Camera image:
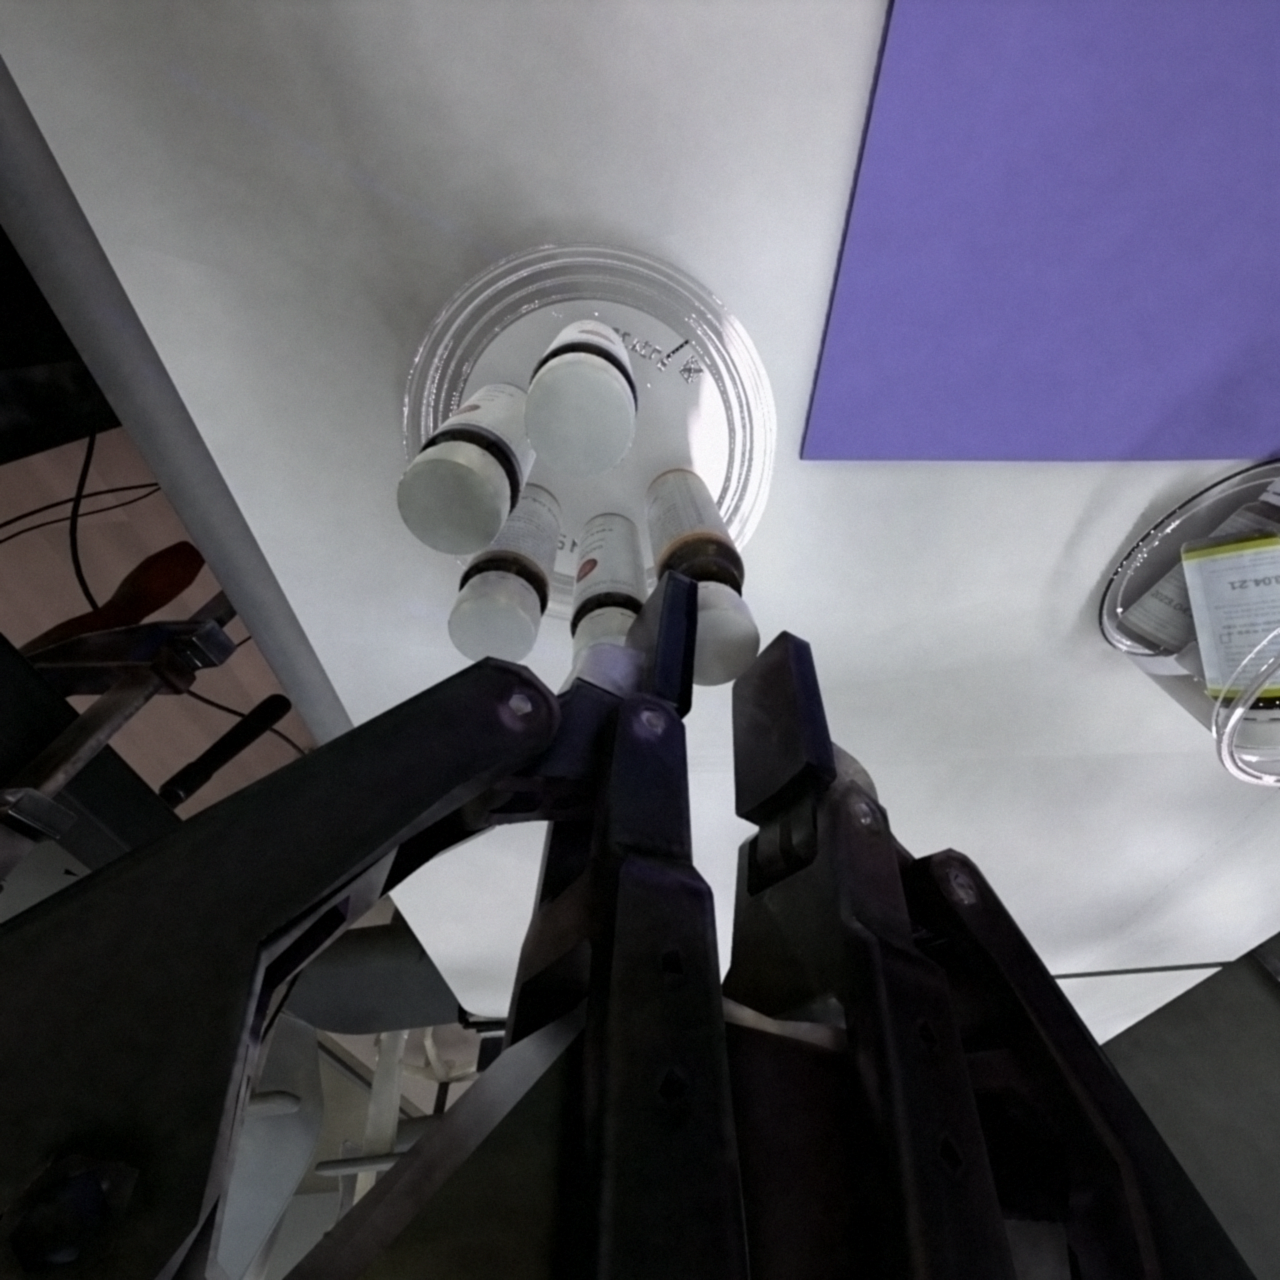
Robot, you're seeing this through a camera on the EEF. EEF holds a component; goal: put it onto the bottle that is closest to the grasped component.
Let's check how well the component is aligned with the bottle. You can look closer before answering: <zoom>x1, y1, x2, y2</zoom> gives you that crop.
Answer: <zoom>630, 540, 810, 720</zoom>
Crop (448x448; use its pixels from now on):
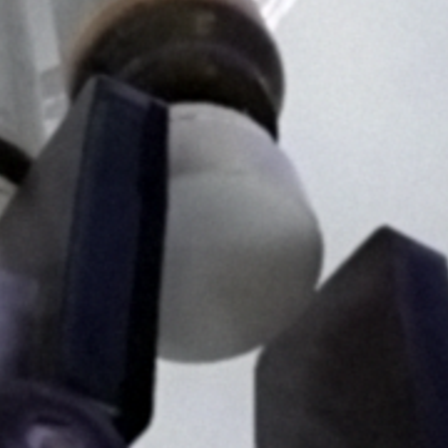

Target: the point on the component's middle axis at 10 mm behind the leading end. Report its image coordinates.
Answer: (201, 251)

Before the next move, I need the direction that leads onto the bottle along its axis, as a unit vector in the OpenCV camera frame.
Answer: [-0.06, -0.59, 0.80]

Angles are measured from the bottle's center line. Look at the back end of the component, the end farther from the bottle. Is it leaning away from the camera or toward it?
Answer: Toward it

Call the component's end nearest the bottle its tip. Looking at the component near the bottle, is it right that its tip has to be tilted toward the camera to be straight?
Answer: Yes

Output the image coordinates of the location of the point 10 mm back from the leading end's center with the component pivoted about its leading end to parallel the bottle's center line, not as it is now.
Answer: (200, 258)

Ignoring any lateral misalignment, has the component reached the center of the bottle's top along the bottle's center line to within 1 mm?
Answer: No

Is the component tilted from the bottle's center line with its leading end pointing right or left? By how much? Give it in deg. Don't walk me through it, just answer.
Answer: 1.4° left

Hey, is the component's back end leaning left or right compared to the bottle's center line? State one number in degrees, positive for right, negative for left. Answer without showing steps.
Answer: +1.4

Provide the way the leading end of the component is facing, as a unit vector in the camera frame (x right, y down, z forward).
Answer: [-0.06, -0.53, 0.85]

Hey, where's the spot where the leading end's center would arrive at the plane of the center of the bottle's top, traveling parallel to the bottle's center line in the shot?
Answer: (170, 152)

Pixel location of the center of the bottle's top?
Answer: (191, 145)

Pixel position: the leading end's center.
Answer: (183, 197)

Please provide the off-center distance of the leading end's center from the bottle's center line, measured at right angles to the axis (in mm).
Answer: 2.3
